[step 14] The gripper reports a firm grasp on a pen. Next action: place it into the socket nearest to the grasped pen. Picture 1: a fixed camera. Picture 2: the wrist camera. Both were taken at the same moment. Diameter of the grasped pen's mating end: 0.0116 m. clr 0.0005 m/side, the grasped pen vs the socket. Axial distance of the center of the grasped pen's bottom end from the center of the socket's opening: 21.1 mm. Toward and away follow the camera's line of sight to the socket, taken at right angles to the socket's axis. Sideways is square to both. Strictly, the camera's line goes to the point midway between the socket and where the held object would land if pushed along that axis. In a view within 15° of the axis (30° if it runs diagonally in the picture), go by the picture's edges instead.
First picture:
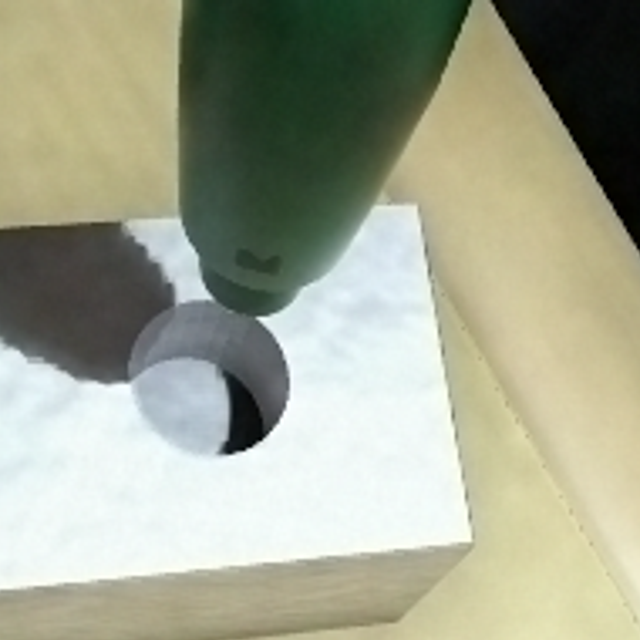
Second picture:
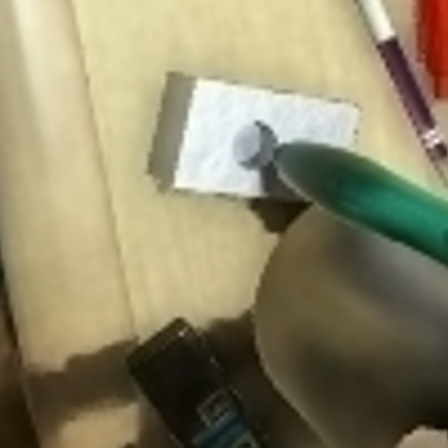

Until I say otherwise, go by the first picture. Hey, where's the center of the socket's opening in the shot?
[209, 377]
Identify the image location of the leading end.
[250, 274]
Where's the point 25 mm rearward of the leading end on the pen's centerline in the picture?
[303, 73]
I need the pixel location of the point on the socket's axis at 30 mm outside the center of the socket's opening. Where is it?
[272, 212]
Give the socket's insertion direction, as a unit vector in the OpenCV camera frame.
[-0.22, 0.12, 0.97]
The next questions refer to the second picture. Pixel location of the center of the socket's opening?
[254, 145]
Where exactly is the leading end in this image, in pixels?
[284, 155]
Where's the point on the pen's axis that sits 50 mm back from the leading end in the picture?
[379, 200]
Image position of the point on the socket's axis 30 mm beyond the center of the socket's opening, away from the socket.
[297, 161]
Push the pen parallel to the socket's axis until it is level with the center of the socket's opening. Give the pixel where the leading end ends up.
[255, 144]
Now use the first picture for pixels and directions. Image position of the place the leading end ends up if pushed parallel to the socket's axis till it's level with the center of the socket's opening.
[209, 382]
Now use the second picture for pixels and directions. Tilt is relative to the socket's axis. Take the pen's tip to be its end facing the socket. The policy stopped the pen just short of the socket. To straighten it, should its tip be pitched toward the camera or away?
Its tip should be pitched away from the camera.
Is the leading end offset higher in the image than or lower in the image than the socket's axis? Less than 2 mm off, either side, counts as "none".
none
